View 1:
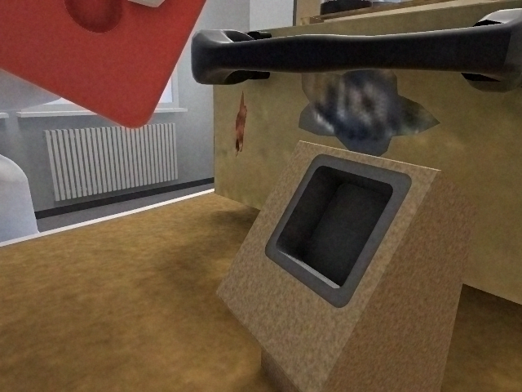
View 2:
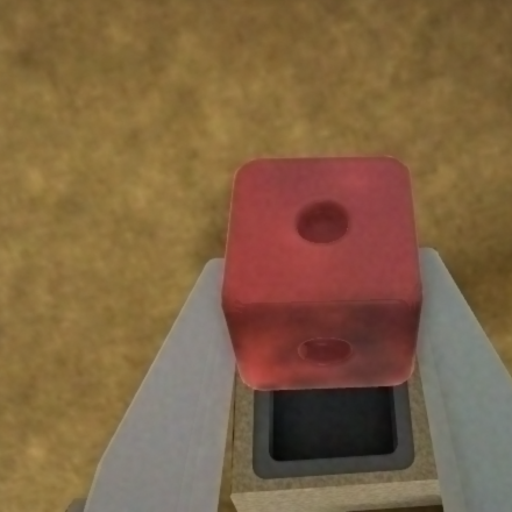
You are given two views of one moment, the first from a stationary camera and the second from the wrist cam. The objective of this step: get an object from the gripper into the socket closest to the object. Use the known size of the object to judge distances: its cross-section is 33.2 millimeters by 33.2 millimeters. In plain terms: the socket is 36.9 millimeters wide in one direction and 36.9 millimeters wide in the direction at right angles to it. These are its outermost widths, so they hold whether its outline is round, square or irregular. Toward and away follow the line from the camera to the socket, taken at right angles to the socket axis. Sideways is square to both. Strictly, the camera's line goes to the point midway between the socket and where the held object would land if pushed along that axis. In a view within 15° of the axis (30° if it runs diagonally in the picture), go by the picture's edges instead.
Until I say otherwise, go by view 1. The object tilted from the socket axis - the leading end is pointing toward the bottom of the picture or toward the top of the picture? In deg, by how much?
5° up
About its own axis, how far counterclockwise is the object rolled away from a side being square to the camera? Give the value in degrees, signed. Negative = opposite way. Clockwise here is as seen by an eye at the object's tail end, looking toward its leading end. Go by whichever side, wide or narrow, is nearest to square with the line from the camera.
+9
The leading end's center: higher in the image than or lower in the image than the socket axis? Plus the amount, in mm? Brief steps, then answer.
Leading end at [158, 60], socket at [327, 220]
Gap along the axis ≈ 73.6 mm
Pushed straight in, it lands at [343, 194]
Its miss has a component of 29.9 px toward the top of the picture
Scale that way ≈ 2.89 px/mm
Offset = 29.9 / 2.89 = 10.3 mm
Answer: 10.3 mm higher
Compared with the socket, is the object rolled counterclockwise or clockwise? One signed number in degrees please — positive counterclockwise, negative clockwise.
-2
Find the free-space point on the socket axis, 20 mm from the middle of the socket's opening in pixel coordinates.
[290, 196]
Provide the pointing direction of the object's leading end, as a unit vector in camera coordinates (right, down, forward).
[0.74, 0.34, 0.59]
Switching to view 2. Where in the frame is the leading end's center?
[327, 317]
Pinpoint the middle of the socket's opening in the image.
[331, 393]
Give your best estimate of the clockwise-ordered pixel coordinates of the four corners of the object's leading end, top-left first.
[254, 255], [400, 252], [411, 388], [243, 394]
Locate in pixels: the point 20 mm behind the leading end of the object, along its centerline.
[324, 263]
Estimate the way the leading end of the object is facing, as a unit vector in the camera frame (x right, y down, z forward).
[-0.02, 0.66, 0.75]
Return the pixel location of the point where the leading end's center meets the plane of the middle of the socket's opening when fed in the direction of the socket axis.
[331, 429]
